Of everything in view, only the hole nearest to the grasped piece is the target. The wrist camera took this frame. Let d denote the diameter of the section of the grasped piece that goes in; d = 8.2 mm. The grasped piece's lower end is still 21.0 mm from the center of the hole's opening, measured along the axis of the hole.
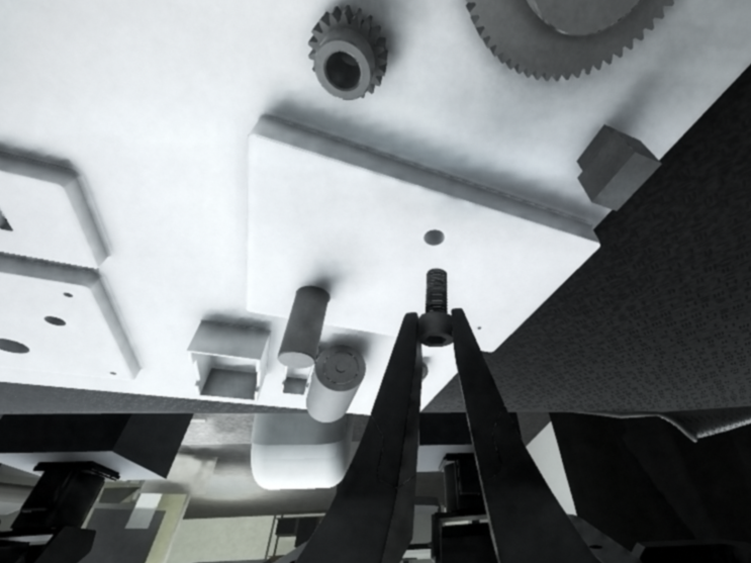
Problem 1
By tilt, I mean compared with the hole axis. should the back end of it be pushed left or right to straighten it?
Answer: right
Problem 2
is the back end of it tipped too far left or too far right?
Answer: left
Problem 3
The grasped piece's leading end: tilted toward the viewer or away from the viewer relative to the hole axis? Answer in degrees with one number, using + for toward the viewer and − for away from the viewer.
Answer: 7
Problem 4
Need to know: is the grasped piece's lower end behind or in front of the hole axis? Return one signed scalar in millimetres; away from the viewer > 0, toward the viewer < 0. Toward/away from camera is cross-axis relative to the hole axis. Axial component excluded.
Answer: 0.0
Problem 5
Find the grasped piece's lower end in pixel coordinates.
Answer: (436, 273)
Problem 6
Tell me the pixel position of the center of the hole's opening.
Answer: (434, 237)
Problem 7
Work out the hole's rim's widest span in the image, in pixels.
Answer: 21 px
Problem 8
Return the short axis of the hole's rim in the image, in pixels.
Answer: 15 px
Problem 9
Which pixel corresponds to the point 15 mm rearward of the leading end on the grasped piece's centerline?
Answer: (436, 306)
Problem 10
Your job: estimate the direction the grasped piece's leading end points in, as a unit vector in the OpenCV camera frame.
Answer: [0.01, -0.81, 0.59]
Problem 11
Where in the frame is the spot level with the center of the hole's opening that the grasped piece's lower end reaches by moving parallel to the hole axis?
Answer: (434, 237)
